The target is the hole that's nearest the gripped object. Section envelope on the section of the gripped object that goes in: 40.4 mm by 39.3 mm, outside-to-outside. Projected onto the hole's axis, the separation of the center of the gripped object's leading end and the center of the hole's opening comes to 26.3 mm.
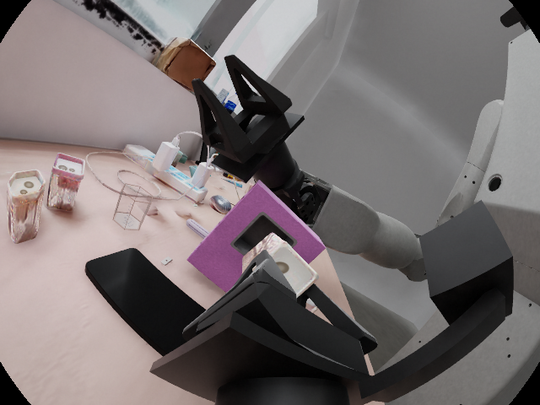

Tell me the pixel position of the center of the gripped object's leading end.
[270, 258]

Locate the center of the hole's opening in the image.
[263, 243]

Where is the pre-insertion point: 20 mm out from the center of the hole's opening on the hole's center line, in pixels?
[263, 251]

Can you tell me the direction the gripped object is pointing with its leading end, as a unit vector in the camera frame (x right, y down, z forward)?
[-0.18, -0.08, 0.98]

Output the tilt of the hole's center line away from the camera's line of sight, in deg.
21.5°

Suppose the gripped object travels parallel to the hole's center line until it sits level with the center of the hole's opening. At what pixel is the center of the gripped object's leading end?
[269, 247]

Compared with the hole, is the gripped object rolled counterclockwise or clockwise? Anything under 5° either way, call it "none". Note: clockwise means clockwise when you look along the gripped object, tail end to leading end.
Clockwise

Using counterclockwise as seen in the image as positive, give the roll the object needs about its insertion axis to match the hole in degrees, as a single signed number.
6.3

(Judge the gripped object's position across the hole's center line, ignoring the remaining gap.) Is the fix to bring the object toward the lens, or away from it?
Toward the lens, 4.1 mm.

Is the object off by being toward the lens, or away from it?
Away from the lens, 4.1 mm.
